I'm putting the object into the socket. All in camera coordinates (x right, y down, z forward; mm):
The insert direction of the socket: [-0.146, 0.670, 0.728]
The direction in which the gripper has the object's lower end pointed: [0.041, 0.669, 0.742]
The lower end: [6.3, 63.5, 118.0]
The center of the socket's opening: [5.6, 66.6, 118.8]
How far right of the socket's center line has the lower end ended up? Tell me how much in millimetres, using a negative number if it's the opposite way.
+0.3

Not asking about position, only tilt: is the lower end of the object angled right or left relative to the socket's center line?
right

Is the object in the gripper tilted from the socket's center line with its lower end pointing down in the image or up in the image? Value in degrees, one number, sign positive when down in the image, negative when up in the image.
-0.6

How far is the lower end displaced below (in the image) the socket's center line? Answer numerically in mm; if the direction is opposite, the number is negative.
-1.7
